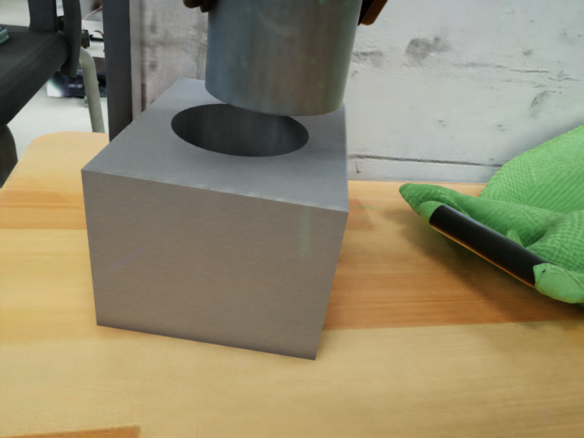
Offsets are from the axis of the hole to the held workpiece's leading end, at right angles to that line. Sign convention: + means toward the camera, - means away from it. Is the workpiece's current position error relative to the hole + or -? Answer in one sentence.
The error is +.

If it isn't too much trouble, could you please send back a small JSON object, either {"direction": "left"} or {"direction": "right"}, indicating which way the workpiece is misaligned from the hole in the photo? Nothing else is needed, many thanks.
{"direction": "right"}
